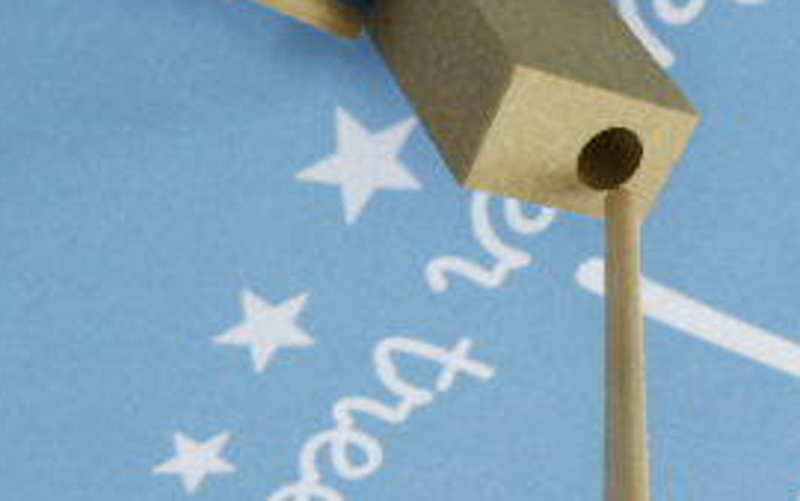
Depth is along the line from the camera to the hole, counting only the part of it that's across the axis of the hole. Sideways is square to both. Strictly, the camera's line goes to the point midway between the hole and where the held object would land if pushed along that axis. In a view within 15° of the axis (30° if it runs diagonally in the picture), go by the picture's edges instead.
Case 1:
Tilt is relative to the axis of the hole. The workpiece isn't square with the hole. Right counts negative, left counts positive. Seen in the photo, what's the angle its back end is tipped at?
20°
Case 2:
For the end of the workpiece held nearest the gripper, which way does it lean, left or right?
left
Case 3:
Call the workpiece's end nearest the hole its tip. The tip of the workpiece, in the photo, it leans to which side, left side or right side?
right
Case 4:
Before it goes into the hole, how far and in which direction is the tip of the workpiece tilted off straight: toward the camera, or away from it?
12° away from the camera
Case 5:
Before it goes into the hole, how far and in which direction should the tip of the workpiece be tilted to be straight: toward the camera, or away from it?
12° toward the camera
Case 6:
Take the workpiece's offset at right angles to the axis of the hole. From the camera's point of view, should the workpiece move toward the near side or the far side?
Toward the near side.
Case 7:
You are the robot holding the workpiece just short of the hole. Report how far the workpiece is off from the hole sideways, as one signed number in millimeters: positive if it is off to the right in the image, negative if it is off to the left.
-2 mm
